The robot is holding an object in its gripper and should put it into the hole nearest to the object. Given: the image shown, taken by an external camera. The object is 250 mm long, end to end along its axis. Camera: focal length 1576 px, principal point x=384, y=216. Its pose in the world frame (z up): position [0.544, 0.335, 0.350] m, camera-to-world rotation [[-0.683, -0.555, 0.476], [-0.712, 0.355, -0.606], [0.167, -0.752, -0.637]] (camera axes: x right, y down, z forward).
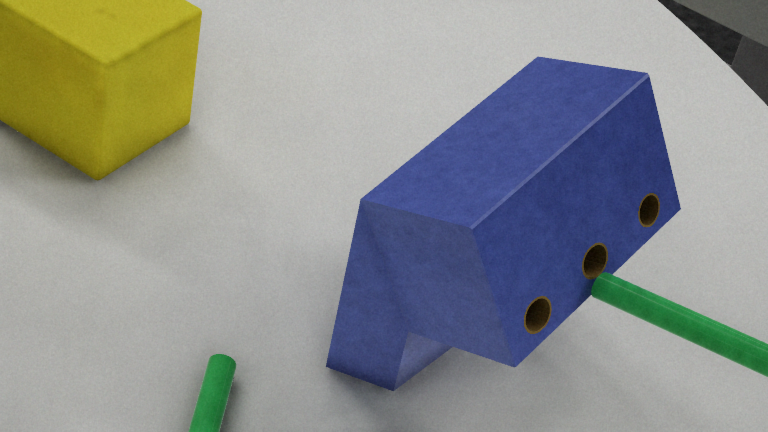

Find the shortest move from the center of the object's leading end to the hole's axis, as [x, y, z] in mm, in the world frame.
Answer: [2.8, -1.5, 5.9]
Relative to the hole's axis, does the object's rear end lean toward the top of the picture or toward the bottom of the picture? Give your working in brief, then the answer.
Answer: Leading end at x=600, y=285
50 mm back along its center line: x=748, y=353
If it were straight, that would be at x=747, y=325
The difference has a component of 27.4 px toward the bottom of the picture
At about 3.72 px/mm, that's 27.4 / 3.72 = 7.4 mm
Its rear end leans asin(7.4 / 50) = 9° that way, so its leading end points toward the top of the picture
Final answer: down
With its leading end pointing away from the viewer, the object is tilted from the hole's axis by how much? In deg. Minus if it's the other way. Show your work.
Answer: If it were straight, the object would be seen about 54° from end-on
It's seen about 61° from end-on
Its rear end leans 61 - 54 = 7° away from the viewer, so its leading end points toward the viewer
Final answer: -7
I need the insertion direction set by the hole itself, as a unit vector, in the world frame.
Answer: [0.91, 0.00, -0.42]
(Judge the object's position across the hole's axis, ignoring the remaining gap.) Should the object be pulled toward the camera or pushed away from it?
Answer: pulled
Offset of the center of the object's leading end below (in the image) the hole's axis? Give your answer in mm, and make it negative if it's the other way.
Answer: 6.3
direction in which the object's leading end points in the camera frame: [-0.71, -0.34, 0.61]
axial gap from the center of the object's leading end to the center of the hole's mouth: 2.5 mm
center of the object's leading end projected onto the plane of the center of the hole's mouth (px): x=593, y=283
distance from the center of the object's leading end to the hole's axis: 6.7 mm
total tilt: 11 degrees
